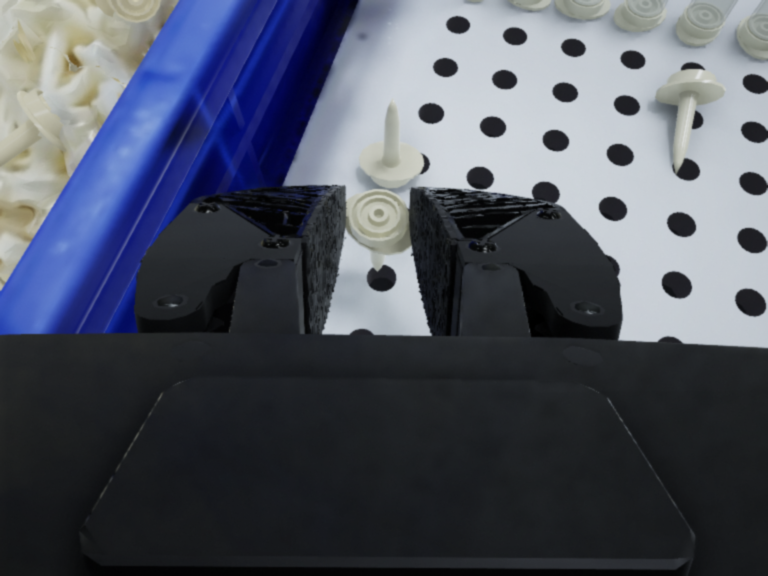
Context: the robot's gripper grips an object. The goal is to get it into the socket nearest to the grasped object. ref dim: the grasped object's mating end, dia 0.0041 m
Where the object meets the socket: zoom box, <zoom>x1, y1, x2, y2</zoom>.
<zoom>300, 210, 400, 310</zoom>
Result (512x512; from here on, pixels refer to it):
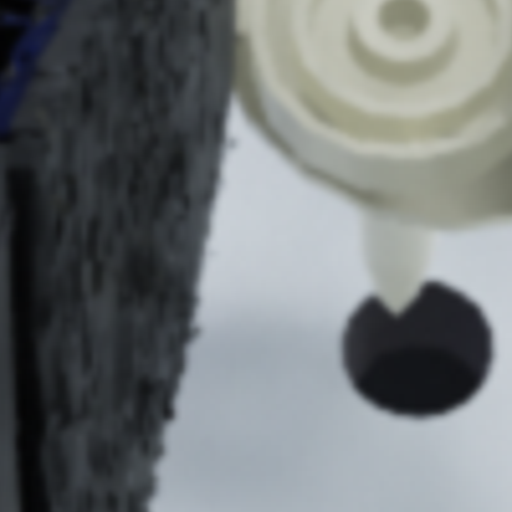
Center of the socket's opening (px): (417, 348)
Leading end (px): (395, 315)
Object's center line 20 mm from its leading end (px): (399, 175)
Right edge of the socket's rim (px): (494, 346)
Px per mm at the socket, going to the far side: 13.6
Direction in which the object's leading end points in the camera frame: [-0.02, 0.40, 0.92]
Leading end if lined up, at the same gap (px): (417, 337)
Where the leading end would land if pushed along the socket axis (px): (395, 326)
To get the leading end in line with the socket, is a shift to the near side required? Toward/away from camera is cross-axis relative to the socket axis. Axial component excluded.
Yes
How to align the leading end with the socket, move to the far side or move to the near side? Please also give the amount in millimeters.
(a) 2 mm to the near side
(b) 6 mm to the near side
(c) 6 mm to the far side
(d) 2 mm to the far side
a
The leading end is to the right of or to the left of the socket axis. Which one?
Left
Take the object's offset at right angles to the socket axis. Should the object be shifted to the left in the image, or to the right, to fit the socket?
It should be shifted to the right.
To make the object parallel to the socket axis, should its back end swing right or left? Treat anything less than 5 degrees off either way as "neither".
neither
